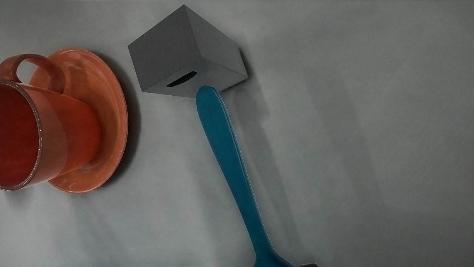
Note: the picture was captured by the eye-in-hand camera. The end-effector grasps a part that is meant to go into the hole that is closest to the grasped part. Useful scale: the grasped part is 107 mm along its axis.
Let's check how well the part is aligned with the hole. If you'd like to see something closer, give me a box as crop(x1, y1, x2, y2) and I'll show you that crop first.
crop(140, 30, 280, 170)
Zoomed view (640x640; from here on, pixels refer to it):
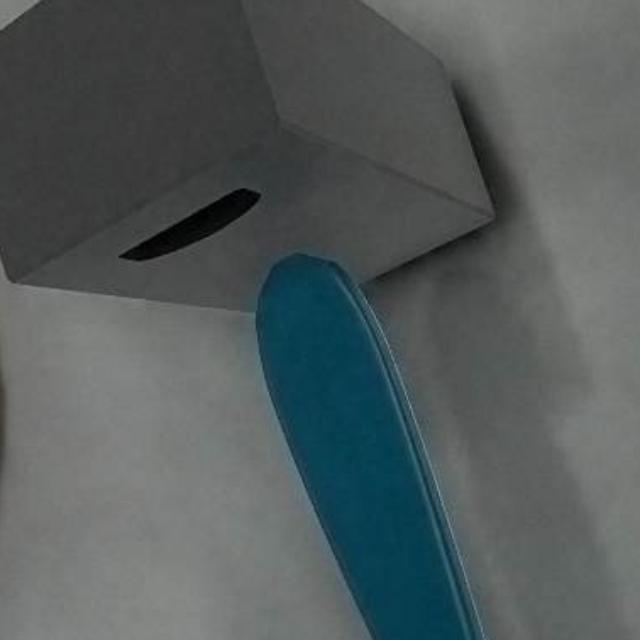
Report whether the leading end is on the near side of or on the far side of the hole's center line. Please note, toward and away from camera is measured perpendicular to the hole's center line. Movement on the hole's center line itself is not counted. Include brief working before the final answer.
Leading end at [289, 260], hole at [196, 228]
Gap along the axis ≈ 4.2 mm
Pushed straight in, it lands at [275, 218]
Its miss has a component of 12.7 px to the far side
Scale that way ≈ 4.04 px/mm
Offset = 12.7 / 4.04 = 3.1 mm
Final answer: Far side
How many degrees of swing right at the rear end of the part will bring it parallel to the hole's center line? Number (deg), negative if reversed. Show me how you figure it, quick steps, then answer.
Leading end at [289, 260]
30 mm back along its center line: [410, 564]
If it were straight, that would be at [392, 571]
The difference has a component of 19.9 px right
At about 11.04 px/mm, that's 19.9 / 11.04 = 1.8 mm
Its rear end leans asin(1.8 / 30) = 3° that way, so its leading end points left
Final answer: -3
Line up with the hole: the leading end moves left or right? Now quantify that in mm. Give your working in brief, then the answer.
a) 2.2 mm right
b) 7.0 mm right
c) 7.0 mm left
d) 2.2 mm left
Leading end at [289, 260], hole at [196, 228]
Gap along the axis ≈ 4.2 mm
Pushed straight in, it lands at [275, 218]
Its miss has a component of 78.4 px right
Scale that way ≈ 11.13 px/mm
Offset = 78.4 / 11.13 = 7.0 mm
Final answer: c
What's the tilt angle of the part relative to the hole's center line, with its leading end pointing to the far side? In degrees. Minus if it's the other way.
-1
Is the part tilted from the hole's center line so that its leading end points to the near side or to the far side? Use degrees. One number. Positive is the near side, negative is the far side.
1
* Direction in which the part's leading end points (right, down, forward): [-0.37, -0.93, 0.04]
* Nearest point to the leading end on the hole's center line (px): [210, 272]
